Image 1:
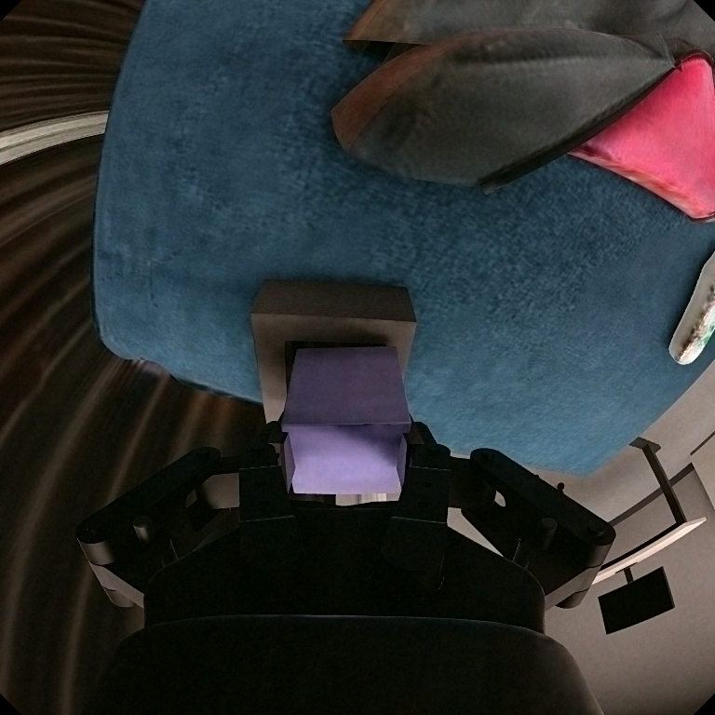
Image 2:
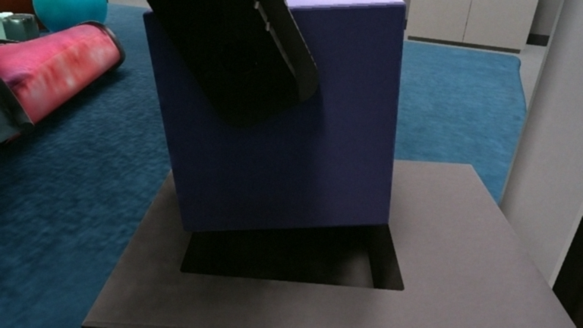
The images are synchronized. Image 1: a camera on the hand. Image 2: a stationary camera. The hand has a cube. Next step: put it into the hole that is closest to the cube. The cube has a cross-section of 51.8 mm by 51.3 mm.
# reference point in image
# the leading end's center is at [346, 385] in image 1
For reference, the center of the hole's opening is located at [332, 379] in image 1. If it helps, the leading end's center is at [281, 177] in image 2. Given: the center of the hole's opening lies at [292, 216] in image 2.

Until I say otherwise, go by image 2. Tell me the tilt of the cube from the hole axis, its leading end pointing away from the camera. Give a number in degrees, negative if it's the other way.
1
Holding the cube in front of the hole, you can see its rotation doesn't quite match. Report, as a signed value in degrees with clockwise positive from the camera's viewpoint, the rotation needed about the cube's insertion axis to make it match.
+4 degrees
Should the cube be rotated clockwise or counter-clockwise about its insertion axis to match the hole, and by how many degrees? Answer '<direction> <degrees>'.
clockwise 4
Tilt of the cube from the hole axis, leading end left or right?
right
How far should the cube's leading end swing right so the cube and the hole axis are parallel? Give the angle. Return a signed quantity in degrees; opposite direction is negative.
-5
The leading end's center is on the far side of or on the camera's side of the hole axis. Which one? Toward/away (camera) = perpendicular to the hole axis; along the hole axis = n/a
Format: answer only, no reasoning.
far side
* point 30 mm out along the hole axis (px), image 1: [330, 421]
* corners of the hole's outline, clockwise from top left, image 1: [282, 338], [386, 344], [374, 412], [287, 408]
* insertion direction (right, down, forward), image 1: [-0.02, -0.65, 0.76]
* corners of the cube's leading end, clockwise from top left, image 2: [205, 143], [356, 136], [389, 225], [177, 236]
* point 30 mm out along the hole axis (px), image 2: [298, 119]
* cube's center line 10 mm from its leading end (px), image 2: [280, 147]
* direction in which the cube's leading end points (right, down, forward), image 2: [0.04, 0.88, 0.48]
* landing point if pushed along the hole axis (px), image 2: [280, 201]
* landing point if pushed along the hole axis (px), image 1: [346, 375]
